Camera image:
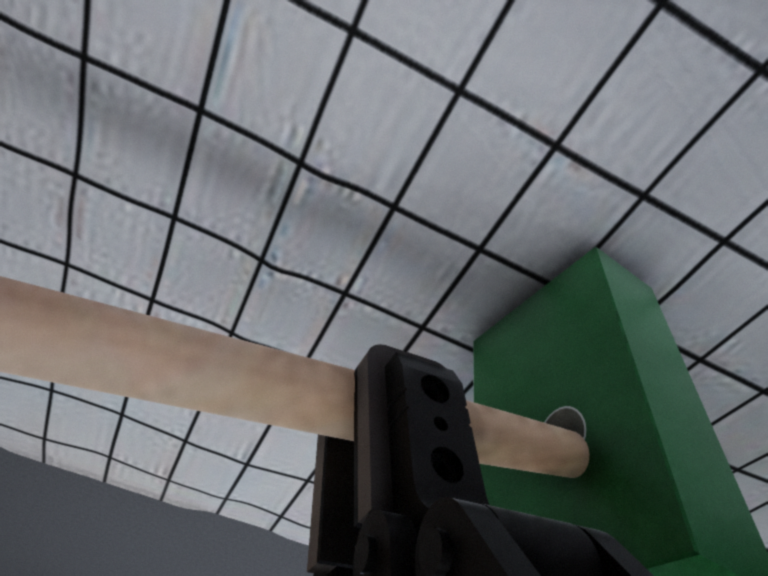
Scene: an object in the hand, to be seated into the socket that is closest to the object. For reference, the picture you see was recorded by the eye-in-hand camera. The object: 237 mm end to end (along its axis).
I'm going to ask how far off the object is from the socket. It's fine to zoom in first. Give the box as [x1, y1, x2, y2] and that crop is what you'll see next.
[460, 330, 680, 550]
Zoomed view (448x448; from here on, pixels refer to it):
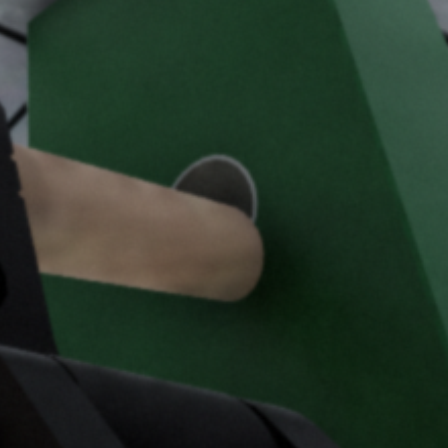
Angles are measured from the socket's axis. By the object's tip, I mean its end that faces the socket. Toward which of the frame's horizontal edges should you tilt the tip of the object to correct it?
Toward the bottom edge
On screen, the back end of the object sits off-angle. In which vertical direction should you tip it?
Up
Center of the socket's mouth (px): (206, 213)
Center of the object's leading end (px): (232, 253)
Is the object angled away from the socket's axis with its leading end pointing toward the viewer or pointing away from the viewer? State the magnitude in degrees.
5° away
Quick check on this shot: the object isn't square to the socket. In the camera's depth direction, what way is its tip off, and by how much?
Away from the camera, 5°
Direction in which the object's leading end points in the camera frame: [0.88, 0.30, 0.37]
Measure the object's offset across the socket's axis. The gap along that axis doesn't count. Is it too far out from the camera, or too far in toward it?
Too far in toward the camera, 10.9 mm.
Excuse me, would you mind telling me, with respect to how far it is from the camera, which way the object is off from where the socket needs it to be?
Too near the camera
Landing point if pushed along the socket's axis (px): (247, 262)
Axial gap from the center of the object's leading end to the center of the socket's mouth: 2.8 mm
